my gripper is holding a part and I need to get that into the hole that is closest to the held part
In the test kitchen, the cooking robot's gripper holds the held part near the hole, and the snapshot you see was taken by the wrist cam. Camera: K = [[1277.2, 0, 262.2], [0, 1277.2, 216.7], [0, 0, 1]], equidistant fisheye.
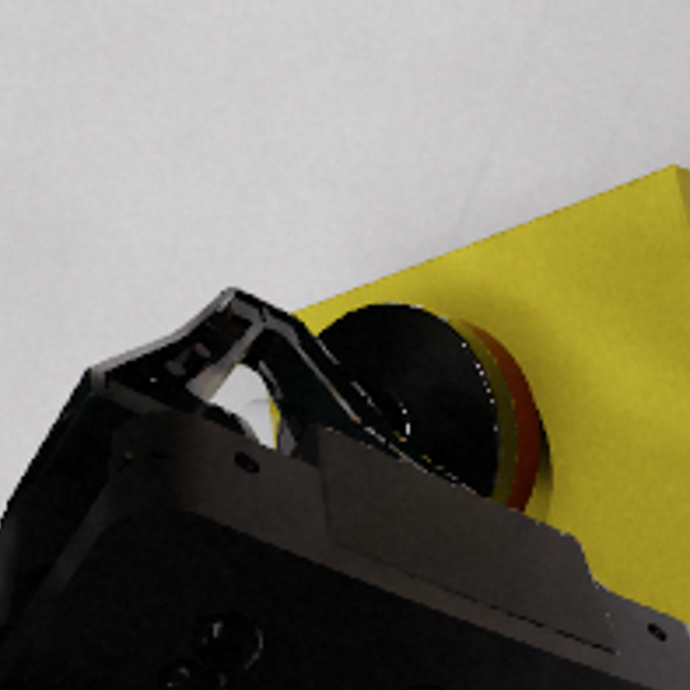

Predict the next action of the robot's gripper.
Shift the part 6 mm toward the bottom of the picture and 1 mm to the near side. Then guide it straight in.
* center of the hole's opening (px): (436, 477)
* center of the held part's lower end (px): (431, 443)
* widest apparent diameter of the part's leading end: 255 px
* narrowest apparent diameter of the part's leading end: 205 px
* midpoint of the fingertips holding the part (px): (196, 402)
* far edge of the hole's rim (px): (334, 475)
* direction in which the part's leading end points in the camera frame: [0.69, 0.14, 0.71]
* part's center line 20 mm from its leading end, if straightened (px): (363, 442)
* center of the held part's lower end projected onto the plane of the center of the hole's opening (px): (434, 444)
